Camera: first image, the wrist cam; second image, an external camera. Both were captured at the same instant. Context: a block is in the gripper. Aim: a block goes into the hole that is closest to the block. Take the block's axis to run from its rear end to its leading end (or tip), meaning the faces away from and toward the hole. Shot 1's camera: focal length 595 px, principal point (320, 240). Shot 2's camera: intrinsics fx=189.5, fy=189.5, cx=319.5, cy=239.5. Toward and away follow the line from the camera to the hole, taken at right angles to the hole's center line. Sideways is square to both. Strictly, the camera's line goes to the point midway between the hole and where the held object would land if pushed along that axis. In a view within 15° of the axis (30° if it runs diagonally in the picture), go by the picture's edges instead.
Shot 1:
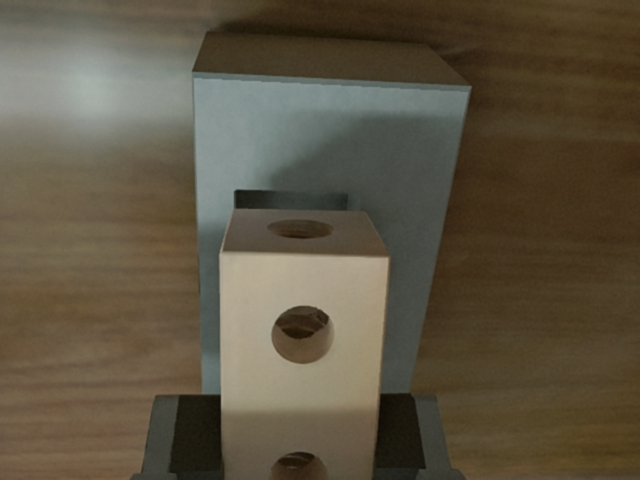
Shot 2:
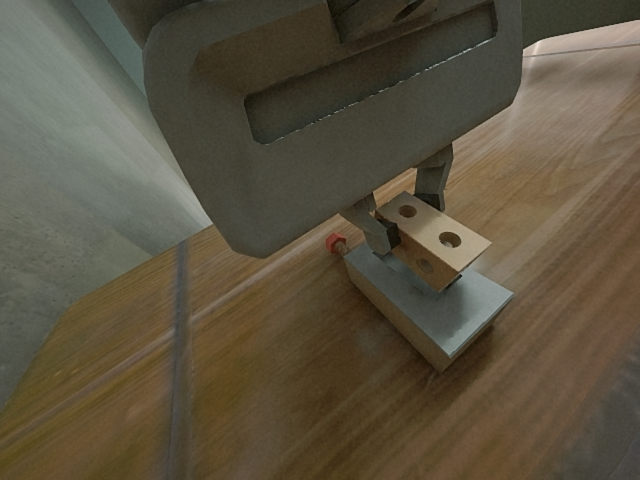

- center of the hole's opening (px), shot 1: (291, 298)
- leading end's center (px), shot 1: (295, 335)
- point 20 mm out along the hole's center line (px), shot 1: (295, 348)
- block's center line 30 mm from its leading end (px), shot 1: (301, 408)
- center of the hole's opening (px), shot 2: (411, 262)
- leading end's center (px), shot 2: (414, 250)
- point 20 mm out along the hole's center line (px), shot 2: (412, 246)
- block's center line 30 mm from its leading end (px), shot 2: (427, 224)
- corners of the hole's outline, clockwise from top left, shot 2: (371, 252), (396, 235), (463, 275), (433, 301)
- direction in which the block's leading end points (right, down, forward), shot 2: [0.15, 0.57, 0.81]
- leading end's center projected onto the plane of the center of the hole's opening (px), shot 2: (413, 264)
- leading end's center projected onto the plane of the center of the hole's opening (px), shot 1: (292, 291)

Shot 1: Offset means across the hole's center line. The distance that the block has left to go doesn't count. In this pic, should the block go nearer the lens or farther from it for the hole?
Farther

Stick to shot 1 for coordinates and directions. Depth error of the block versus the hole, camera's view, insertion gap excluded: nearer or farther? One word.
nearer

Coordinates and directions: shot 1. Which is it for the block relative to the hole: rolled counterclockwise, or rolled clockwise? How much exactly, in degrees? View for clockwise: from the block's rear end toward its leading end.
counterclockwise, 1°

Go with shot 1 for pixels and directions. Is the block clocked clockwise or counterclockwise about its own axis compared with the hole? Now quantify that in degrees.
counterclockwise, 1°

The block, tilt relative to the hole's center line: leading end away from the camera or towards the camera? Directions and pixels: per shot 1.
away

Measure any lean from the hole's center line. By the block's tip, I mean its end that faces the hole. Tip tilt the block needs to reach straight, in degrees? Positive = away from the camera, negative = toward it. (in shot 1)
-13°

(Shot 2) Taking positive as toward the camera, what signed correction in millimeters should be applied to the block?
-1 mm

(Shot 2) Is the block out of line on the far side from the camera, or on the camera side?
On the camera side, 1 mm.

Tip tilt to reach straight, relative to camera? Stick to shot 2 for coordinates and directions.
7° toward the camera.

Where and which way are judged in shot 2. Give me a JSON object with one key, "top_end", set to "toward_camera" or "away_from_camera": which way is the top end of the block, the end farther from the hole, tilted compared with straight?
{"top_end": "toward_camera"}
